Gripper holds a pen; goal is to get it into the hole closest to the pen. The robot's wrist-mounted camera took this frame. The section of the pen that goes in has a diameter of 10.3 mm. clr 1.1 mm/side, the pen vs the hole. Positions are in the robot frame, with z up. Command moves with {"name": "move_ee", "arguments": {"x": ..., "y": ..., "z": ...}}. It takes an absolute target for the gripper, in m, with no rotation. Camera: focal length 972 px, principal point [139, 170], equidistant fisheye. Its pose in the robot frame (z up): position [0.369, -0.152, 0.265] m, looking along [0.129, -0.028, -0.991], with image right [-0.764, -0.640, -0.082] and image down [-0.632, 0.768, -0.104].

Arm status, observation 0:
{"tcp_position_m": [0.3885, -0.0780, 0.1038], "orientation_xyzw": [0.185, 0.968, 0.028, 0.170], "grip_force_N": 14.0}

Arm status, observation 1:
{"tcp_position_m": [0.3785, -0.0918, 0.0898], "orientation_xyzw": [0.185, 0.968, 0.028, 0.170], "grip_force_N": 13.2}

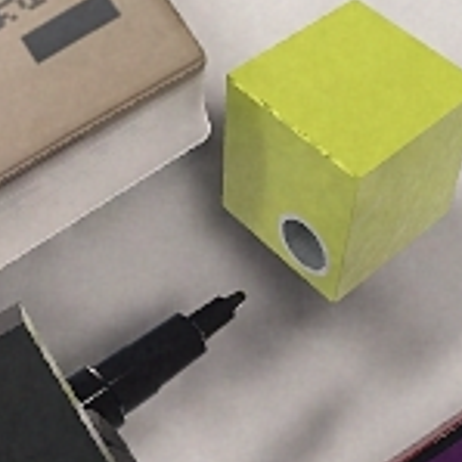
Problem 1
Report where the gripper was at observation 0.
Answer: [0.3885, -0.0780, 0.1038]
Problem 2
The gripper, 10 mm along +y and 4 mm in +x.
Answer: {"name": "move_ee", "arguments": {"x": 0.3825, "y": -0.0818, "z": 0.0898}}
